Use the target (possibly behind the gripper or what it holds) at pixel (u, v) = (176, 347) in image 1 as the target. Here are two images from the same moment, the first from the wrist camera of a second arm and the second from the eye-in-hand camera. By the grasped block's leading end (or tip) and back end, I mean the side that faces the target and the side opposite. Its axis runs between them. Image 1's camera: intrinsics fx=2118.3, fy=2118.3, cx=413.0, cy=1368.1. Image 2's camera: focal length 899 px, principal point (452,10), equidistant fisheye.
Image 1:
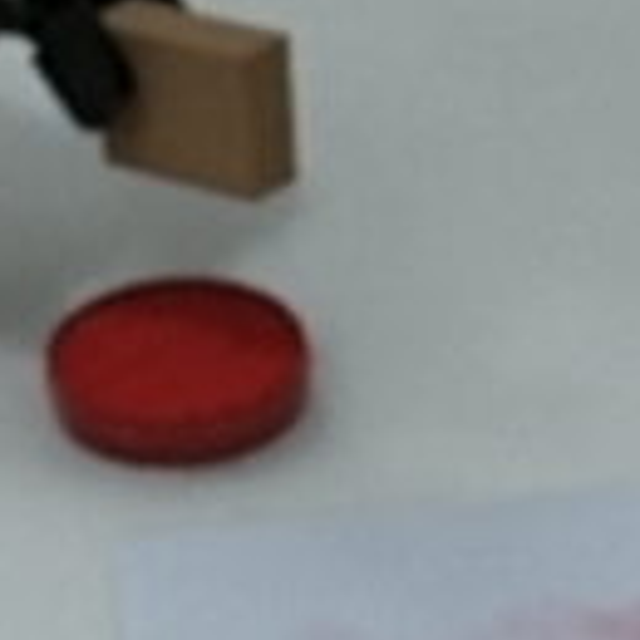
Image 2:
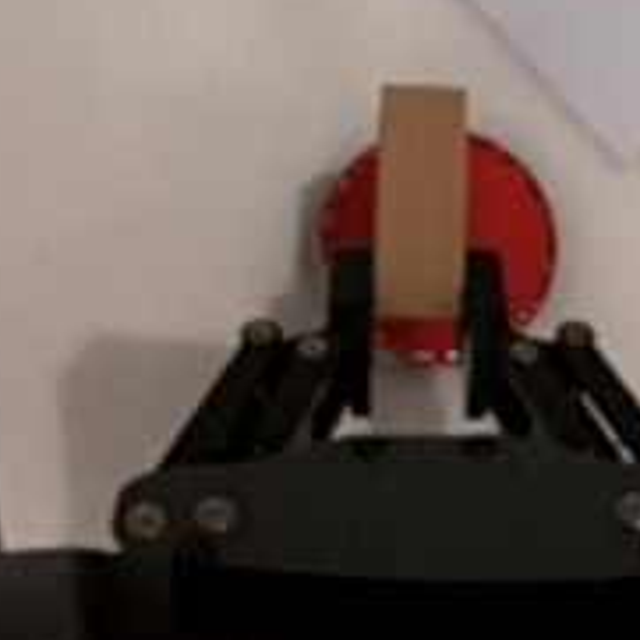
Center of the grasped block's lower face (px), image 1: (200,171)
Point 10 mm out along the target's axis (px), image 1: (171,306)
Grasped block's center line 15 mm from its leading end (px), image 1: (193,99)
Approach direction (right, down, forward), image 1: [0.03, 0.57, 0.82]
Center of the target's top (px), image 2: (442,244)
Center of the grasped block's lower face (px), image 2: (414,212)
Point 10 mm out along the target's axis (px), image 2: (448,239)
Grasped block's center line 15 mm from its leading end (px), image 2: (417,206)
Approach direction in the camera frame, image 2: [-0.18, 0.35, 0.92]
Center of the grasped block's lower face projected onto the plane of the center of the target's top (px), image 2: (395,231)
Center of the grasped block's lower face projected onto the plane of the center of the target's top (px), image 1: (216,326)

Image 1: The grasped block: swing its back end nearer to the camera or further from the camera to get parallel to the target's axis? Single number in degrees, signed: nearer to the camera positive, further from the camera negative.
6

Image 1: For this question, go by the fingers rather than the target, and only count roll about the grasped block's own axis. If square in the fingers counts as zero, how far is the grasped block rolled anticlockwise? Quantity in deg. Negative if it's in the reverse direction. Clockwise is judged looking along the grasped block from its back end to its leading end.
-1

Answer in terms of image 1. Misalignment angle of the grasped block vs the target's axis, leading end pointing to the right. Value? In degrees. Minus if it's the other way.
-1

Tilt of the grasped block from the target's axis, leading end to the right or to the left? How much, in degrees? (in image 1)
1° left

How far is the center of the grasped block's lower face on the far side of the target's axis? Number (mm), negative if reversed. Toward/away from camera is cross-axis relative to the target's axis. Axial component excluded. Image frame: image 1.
7.5

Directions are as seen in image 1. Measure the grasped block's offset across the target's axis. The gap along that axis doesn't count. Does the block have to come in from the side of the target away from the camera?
Yes

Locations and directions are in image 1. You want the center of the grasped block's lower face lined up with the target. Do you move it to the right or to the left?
Left

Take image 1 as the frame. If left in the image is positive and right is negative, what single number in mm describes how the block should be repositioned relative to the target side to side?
+10.3 mm
